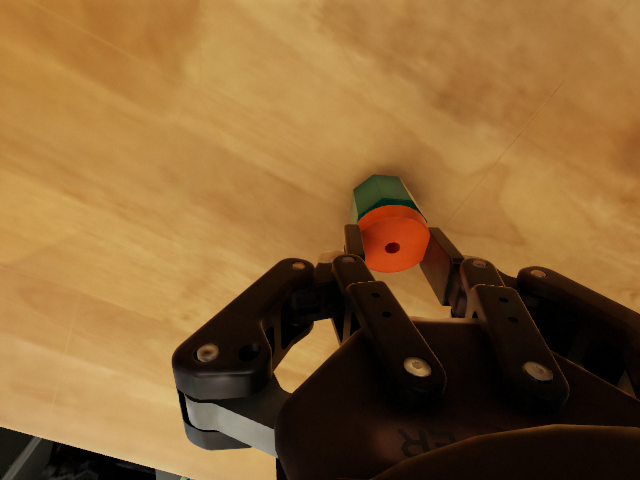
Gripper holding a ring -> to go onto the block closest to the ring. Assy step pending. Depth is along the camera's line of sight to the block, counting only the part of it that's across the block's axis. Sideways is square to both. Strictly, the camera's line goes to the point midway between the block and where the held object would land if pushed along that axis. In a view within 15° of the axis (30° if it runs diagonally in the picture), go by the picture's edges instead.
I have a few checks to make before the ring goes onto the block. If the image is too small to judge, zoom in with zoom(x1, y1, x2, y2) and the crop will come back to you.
zoom(320, 160, 460, 300)
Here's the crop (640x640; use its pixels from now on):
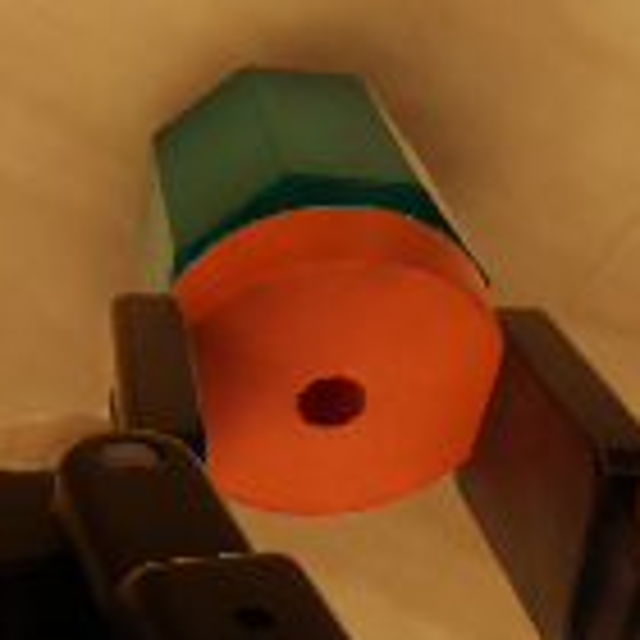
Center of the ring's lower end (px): [318, 338]
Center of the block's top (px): [319, 327]
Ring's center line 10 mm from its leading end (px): [331, 400]
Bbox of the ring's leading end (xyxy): [151, 202, 490, 457]
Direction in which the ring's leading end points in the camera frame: [0.02, -0.66, 0.75]
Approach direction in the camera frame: [0.01, -0.50, 0.87]
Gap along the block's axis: 10.4 mm
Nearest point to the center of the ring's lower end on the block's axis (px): [335, 371]
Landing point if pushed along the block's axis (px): [303, 295]

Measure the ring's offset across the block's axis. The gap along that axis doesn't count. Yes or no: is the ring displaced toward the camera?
Yes

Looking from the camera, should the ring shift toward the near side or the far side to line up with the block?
Far side

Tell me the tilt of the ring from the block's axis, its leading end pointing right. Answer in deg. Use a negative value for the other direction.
5.0

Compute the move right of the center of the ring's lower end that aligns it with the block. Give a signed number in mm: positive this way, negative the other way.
0.6

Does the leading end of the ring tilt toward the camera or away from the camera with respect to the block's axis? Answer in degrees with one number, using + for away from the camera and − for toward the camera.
-10.5

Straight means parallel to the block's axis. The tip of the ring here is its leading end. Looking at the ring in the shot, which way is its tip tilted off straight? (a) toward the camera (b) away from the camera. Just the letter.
a
